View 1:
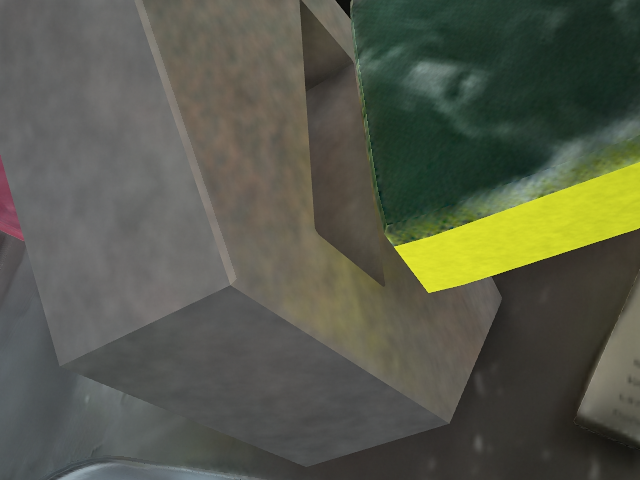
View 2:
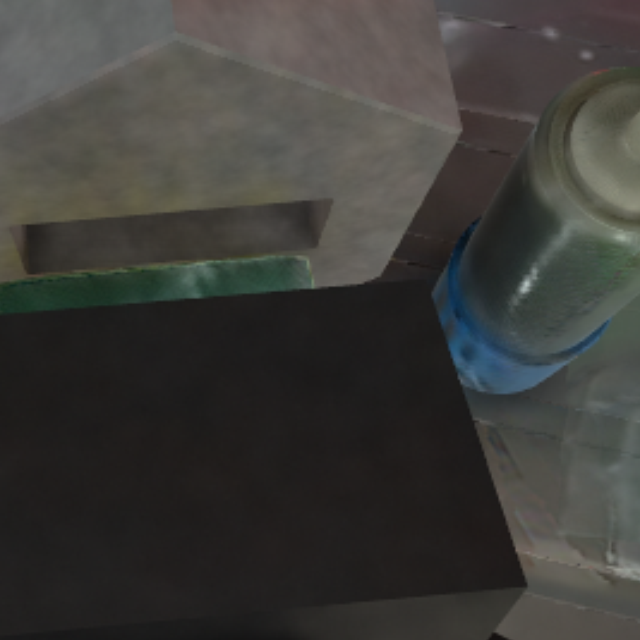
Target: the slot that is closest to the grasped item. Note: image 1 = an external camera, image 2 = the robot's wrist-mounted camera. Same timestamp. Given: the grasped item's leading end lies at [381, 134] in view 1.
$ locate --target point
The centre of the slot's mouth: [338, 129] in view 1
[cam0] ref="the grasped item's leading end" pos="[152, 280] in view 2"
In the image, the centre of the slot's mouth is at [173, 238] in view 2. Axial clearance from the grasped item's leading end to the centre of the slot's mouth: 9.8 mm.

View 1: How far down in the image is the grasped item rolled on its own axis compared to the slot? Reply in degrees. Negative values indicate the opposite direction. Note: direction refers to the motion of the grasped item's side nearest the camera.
-1.0

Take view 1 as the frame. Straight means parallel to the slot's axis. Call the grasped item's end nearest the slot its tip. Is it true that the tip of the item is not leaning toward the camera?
No

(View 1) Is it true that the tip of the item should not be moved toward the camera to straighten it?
Yes

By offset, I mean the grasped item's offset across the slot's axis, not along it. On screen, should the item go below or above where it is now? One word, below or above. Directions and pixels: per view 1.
above

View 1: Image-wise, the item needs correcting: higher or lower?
Higher

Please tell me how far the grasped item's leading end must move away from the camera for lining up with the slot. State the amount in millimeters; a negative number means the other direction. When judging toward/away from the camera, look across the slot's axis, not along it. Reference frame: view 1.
3.4

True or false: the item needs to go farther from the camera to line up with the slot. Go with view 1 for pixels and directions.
True

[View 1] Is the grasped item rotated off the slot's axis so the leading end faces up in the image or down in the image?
up

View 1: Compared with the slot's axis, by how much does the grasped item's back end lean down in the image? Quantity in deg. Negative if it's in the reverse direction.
5.3
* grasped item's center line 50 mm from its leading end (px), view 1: [610, 38]
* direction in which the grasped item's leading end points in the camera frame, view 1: [-0.88, 0.33, 0.34]
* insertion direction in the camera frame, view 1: [-0.81, 0.39, 0.43]
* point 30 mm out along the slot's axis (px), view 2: [186, 352]
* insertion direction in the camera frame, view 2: [-0.11, -0.96, 0.25]
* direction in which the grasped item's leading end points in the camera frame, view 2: [-0.11, -0.99, 0.13]
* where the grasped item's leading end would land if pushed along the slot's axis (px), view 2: [148, 244]
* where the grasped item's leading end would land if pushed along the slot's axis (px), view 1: [345, 153]

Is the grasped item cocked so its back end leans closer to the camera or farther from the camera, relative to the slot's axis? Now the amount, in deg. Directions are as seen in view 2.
farther, 7.2 deg

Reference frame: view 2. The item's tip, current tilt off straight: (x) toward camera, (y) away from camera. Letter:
x
